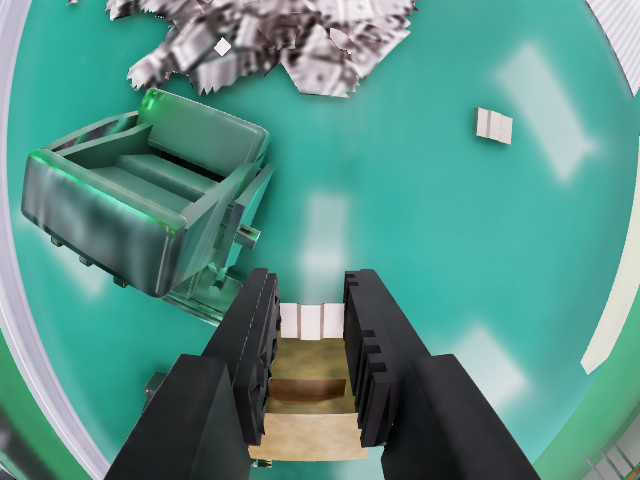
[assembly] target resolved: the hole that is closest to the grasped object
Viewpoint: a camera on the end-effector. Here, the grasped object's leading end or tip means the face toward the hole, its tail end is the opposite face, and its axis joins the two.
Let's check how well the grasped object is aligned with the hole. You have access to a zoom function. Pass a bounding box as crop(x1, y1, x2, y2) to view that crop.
crop(220, 260, 380, 420)
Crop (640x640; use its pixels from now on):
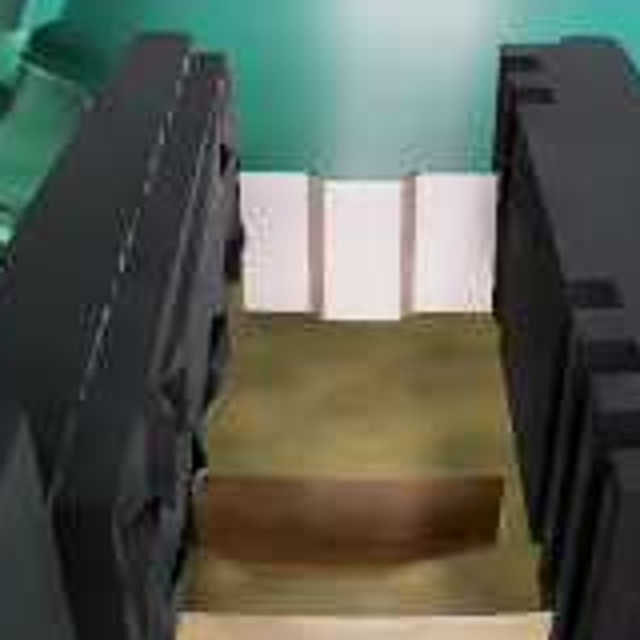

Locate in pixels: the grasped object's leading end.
(373, 306)

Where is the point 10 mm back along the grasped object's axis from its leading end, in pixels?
(375, 171)

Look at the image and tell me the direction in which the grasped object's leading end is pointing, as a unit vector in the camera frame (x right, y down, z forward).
[-0.02, 0.96, 0.28]

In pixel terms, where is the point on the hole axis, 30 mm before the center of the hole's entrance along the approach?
(327, 109)

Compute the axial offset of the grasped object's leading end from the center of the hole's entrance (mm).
12.2 mm

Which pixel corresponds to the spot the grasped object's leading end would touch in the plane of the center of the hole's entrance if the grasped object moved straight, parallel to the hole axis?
(371, 446)

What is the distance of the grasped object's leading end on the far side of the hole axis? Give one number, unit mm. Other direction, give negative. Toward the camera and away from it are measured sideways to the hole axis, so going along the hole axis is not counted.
+7.7

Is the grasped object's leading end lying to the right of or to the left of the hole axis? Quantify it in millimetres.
right, 2.6 mm

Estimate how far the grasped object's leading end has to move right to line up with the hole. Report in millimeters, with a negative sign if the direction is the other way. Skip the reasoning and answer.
-2.6

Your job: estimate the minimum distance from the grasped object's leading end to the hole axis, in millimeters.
8.2 mm

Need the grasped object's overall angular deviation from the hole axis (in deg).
0 degrees
